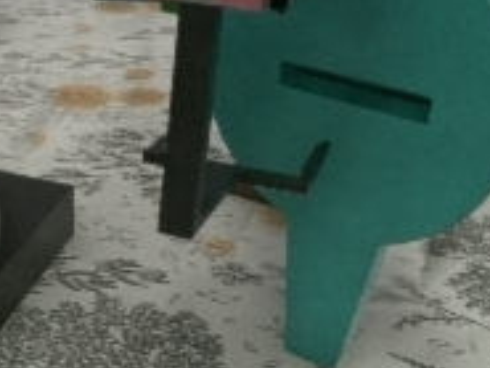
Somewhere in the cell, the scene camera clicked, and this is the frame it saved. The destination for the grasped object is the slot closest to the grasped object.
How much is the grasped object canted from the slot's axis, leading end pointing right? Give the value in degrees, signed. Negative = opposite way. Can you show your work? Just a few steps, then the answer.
Leading end at x=257, y=133
50 mm back along its center line: x=211, y=187
If it were straight, that would be at x=168, y=200
The difference has a component of 40.4 px right
At about 3.54 px/mm, that's 40.4 / 3.54 = 11.4 mm
Its back end leans asin(11.4 / 50) = 13° that way, so its leading end points left
=> -13
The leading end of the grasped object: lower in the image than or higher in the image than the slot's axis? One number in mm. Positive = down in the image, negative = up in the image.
11.1
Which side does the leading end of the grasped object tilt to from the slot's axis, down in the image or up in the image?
down
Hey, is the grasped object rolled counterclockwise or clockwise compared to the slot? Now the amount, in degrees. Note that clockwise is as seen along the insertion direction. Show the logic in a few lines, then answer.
Across its leading end, its midline runs from x=187, y=120 to x=329, y=146
Matched to the slot, that would run from x=187, y=119 to x=329, y=148
So it's rolled about 1° counterclockwise
=> counterclockwise, 1°
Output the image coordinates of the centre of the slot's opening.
x=353, y=91
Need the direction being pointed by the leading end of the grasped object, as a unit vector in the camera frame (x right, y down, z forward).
[0.35, -0.17, 0.92]
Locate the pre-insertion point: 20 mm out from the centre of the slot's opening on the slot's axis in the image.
x=329, y=112
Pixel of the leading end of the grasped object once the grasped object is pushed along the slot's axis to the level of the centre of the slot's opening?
x=287, y=110
